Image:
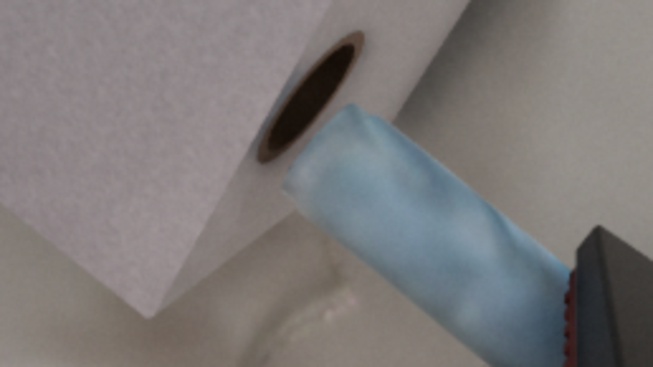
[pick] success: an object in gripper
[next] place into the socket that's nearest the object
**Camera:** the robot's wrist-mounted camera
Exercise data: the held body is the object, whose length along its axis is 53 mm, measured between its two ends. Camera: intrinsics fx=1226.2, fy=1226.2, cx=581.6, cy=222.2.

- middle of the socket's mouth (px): (311, 98)
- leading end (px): (314, 143)
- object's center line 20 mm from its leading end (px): (441, 245)
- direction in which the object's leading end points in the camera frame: [-0.78, -0.63, -0.01]
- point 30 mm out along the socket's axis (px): (500, 248)
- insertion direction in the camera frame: [-0.78, -0.62, 0.00]
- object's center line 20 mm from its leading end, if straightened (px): (442, 244)
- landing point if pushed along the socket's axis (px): (288, 123)

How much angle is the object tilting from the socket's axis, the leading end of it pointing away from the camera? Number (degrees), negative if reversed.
0

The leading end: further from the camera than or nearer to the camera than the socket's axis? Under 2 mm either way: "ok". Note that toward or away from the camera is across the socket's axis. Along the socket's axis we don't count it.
ok
